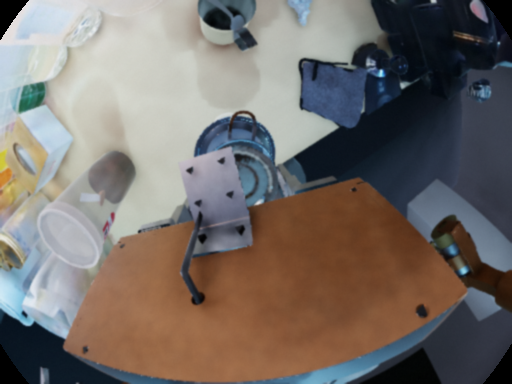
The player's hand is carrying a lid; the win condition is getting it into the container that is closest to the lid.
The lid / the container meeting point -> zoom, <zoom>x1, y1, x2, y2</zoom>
<zoom>150, 100, 300, 250</zoom>
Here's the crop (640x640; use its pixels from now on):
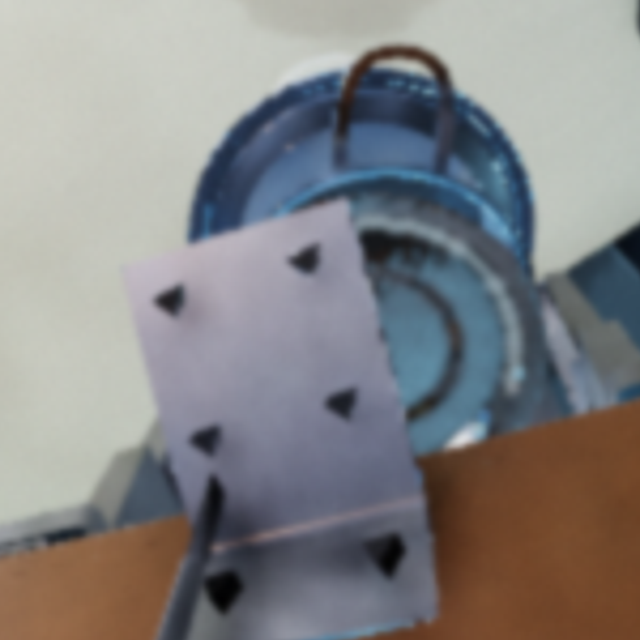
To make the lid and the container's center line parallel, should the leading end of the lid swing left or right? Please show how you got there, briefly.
Leading end at [374, 348]
10 mm back along its center line: [373, 370]
If it were straight, that would be at [379, 371]
The difference has a component of 5.0 px left
At about 4.83 px/mm, that's 5.0 / 4.83 = 1.0 mm
Its tail end leans asin(1.0 / 10) = 6° that way, so its leading end points right
Answer: left
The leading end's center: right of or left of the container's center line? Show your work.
Leading end at [374, 348], container at [384, 316]
Gap along the axis ≈ 7.8 mm
Pushed straight in, it lands at [370, 331]
Its miss has a component of 16.7 px left
Scale that way ≈ 4.47 px/mm
Offset = 16.7 / 4.47 = 3.7 mm
Answer: left
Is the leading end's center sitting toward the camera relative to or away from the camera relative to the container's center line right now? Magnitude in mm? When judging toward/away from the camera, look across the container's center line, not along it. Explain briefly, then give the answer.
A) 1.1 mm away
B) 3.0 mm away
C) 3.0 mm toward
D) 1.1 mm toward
Leading end at [374, 348], container at [384, 316]
Gap along the axis ≈ 7.8 mm
Pushed straight in, it lands at [370, 331]
Its miss has a component of 12.0 px away from the camera
Scale that way ≈ 3.95 px/mm
Offset = 12.0 / 3.95 = 3.0 mm
Answer: B
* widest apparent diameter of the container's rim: 288 px
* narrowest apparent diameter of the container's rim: 254 px
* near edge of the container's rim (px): [352, 180]
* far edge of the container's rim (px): [411, 432]
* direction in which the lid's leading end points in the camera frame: [-0.07, -0.49, 0.87]
